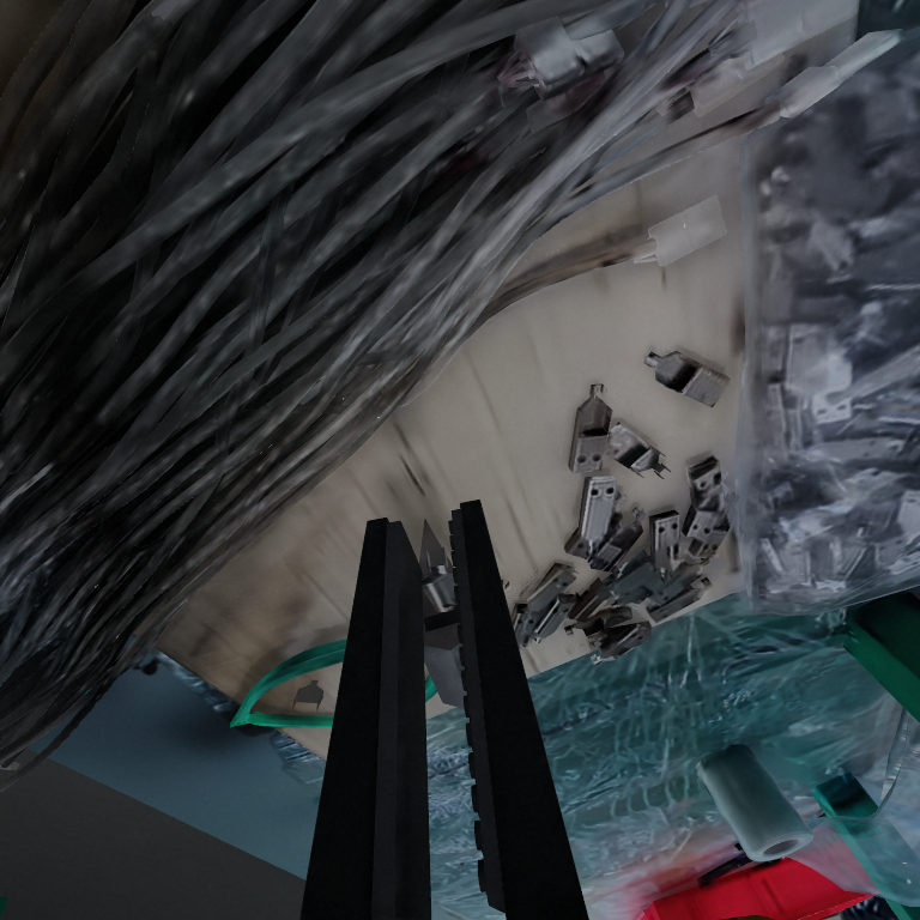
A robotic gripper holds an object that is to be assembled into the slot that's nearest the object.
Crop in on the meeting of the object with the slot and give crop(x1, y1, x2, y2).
crop(300, 420, 540, 660)
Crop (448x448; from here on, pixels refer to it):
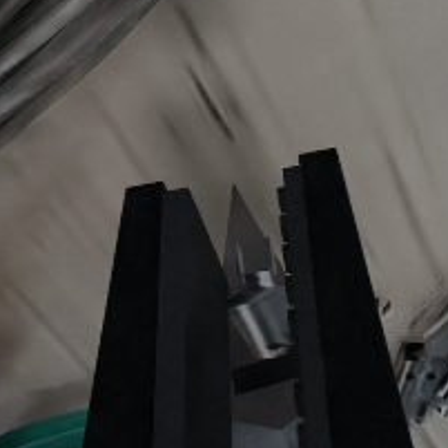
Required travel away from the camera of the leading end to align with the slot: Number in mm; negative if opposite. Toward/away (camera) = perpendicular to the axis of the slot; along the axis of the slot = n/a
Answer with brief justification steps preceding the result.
Leading end at [293, 338], slot at [270, 371]
Gap along the axis ≈ 11.7 mm
Pushed straight in, it lands at [308, 382]
Its miss has a component of 24.4 px closer to the camera
Scale that way ≈ 5.14 px/mm
Offset = 24.4 / 5.14 = 4.7 mm
Final answer: 4.7
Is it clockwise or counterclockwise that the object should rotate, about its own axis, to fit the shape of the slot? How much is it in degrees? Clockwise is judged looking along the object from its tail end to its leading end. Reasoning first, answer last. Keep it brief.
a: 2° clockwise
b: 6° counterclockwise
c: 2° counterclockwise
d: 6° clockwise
Across its leading end, its midline runs from [255, 345] to [331, 331]
Matched to the slot, that would run from [256, 350] to [331, 327]
So it's rolled about 6° clockwise
Final answer: b
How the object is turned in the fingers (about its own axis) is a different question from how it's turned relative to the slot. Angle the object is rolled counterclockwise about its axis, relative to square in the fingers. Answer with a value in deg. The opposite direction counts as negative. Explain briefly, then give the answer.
Across its leading end, its midline runs from [255, 345] to [331, 331]
Square in the fingers, that would run from [255, 345] to [332, 332]
So it's rolled about 1° counterclockwise
Final answer: 1
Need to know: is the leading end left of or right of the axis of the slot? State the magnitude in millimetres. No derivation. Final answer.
5.3 mm right
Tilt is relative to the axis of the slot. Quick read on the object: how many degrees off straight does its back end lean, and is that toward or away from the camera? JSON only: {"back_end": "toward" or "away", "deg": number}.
{"back_end": "toward", "deg": 20}
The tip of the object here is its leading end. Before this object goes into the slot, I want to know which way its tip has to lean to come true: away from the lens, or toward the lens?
Toward the lens
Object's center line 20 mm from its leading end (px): [273, 296]
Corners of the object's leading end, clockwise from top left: [254, 331], [329, 317], [334, 345], [257, 360]
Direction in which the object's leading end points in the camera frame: [0.14, 0.54, 0.83]
